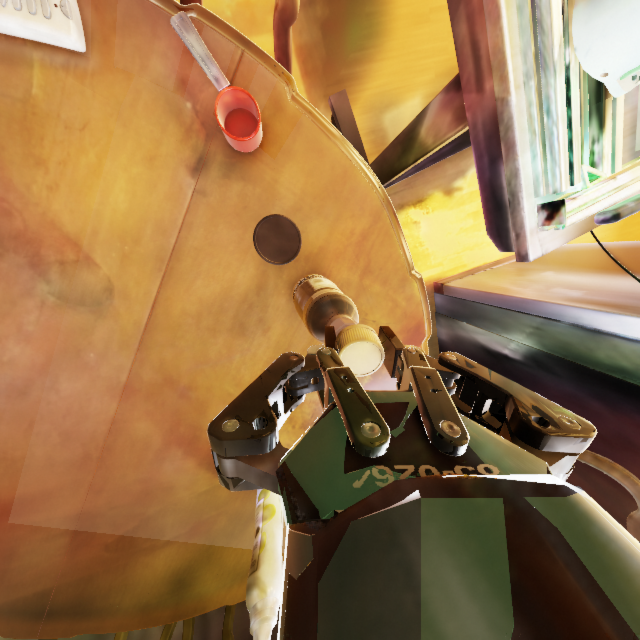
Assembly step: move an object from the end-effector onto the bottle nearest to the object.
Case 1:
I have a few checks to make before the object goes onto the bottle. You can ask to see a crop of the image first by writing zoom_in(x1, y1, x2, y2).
zoom_in(280, 290, 380, 390)
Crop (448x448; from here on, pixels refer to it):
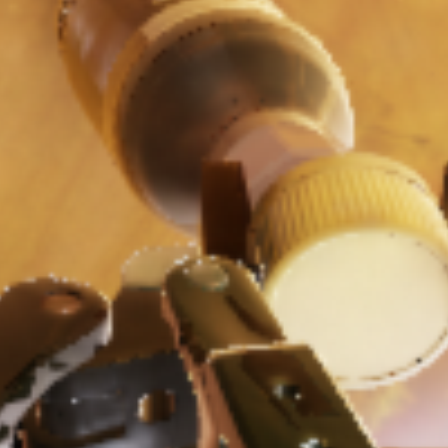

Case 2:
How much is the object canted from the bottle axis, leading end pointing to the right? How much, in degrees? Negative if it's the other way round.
+9.0

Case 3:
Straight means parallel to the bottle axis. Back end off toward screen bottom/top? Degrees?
Toward screen bottom, 11.9°

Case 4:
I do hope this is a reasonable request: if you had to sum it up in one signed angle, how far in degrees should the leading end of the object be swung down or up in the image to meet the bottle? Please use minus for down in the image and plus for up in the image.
-11.9°
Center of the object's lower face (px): (342,238)
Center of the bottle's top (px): (310,219)
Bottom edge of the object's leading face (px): (335,317)
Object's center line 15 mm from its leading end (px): (358,293)
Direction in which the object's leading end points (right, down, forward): [-0.01, -0.47, 0.88]
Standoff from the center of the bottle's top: 7.1 mm
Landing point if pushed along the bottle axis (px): (329,223)
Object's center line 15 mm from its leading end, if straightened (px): (374,275)
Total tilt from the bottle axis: 15.0 degrees
